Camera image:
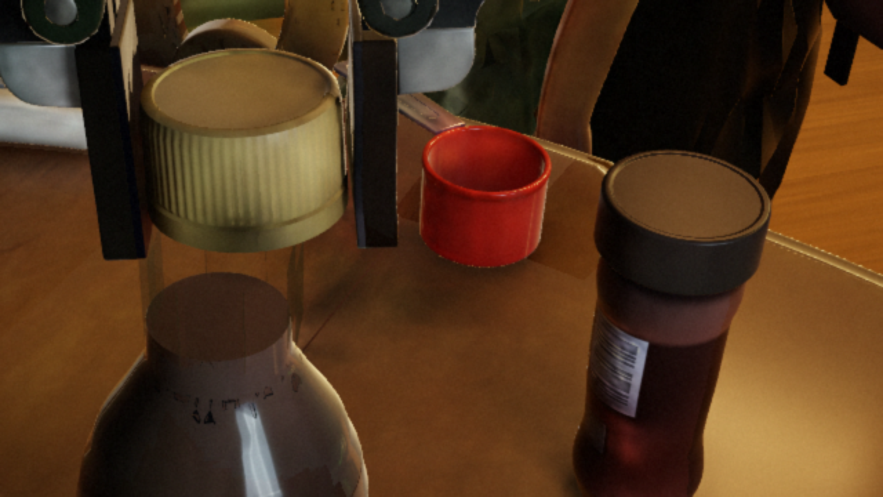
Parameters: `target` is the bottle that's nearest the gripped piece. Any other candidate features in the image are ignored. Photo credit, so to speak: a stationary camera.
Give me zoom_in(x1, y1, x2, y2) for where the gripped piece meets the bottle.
zoom_in(100, 0, 500, 400)
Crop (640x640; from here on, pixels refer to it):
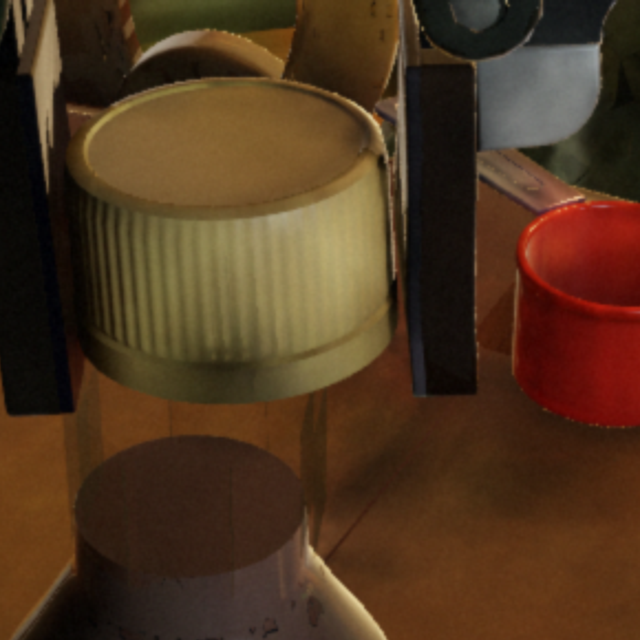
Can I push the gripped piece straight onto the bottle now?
Not yet. Tilt the gripped piece's upper end 2.7° to the right and 3.8° nearer to the camera, pivoting on its leading end. Move the gripped piece 0.46 cm to the left and 0.17 cm nearer to the camera. Then push it straight on.
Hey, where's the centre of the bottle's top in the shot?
(195, 395)
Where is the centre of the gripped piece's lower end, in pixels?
(238, 318)
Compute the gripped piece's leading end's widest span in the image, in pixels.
321 px
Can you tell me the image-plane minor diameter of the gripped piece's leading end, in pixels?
162 px
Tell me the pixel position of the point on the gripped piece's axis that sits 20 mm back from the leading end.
(226, 144)
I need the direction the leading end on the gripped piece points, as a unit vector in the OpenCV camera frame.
[-0.01, 0.85, 0.53]
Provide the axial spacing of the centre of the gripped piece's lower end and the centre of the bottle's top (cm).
0.83 cm
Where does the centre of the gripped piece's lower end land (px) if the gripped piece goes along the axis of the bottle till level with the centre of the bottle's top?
(239, 384)
